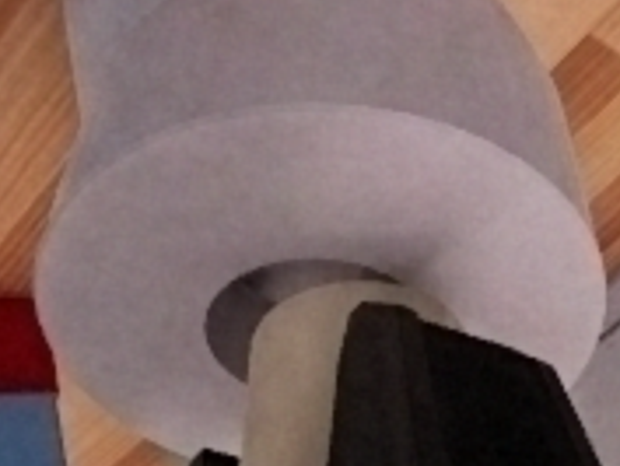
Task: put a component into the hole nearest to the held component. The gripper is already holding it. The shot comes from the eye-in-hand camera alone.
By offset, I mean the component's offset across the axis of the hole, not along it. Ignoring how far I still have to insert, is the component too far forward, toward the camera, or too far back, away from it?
It's too far forward.
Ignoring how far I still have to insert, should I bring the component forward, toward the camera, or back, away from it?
I should bring it back.
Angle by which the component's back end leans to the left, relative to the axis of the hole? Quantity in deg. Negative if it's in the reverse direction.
-1
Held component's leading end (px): (359, 351)
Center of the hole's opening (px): (317, 336)
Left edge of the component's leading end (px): (251, 349)
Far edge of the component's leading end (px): (356, 412)
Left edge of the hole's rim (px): (204, 332)
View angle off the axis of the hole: 50°
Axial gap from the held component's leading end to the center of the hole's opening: 0.4 cm
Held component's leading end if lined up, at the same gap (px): (316, 361)
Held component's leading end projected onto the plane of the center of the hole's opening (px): (359, 326)
